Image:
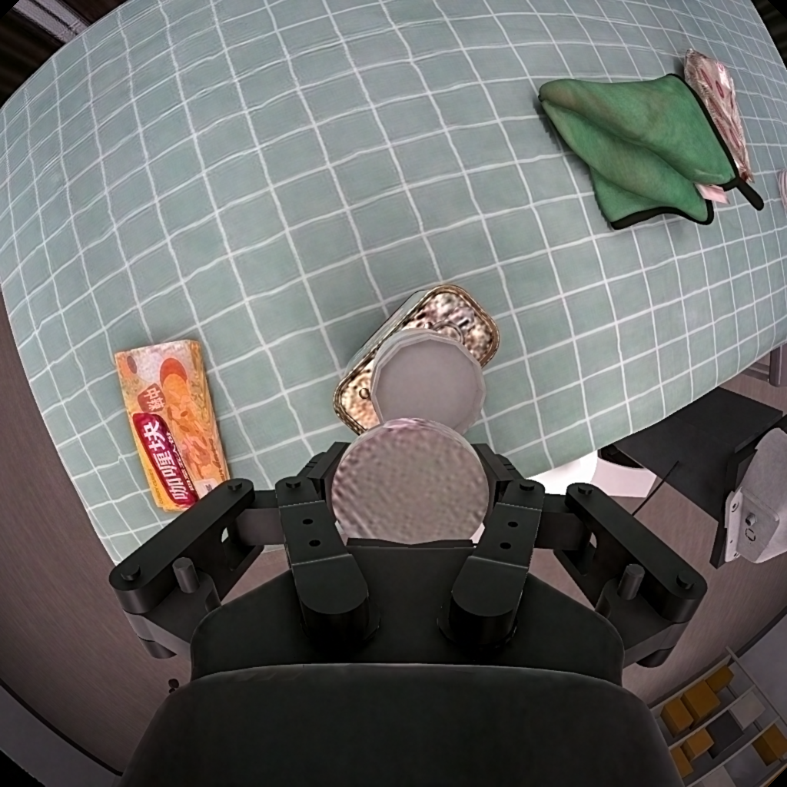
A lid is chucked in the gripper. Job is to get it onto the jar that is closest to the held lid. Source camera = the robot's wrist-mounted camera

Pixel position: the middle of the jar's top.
(430, 394)
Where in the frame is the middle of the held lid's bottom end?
(410, 488)
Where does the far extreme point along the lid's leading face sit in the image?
(431, 543)
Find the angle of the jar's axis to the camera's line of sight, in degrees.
18.0
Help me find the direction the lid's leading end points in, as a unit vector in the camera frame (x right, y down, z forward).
[0.04, -0.25, 0.97]
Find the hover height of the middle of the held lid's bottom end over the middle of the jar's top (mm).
28.6
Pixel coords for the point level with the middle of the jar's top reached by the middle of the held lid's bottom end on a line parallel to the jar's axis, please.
(403, 455)
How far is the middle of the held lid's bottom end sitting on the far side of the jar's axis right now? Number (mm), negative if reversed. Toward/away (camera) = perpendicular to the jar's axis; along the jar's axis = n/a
22.2
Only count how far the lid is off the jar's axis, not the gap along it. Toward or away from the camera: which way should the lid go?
Toward the camera
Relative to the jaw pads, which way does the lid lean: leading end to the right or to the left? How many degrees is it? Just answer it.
0.1 degrees left
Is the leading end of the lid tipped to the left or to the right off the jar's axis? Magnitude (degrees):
5.6 degrees right
